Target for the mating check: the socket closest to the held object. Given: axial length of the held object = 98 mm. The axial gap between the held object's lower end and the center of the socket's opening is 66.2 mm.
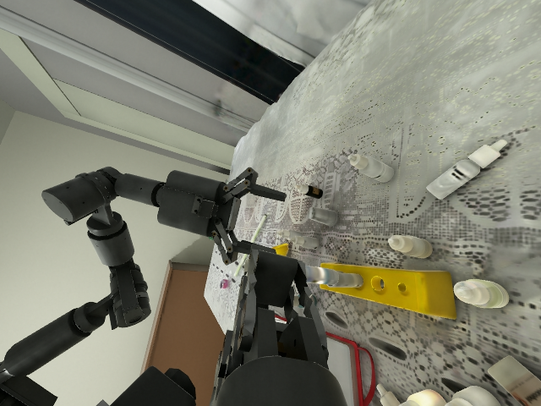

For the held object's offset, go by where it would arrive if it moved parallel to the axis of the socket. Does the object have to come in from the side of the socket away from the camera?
Yes

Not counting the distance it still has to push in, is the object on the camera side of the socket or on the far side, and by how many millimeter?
On the far side, 3.0 mm.

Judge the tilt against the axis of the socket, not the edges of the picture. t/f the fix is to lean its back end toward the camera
true

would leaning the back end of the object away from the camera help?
no
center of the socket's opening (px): (377, 283)
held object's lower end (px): (335, 277)
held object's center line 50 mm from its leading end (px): (293, 272)
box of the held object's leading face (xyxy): [331, 270, 339, 284]
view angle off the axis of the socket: 33.4°
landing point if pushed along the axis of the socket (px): (374, 280)
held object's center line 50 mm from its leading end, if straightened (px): (297, 274)
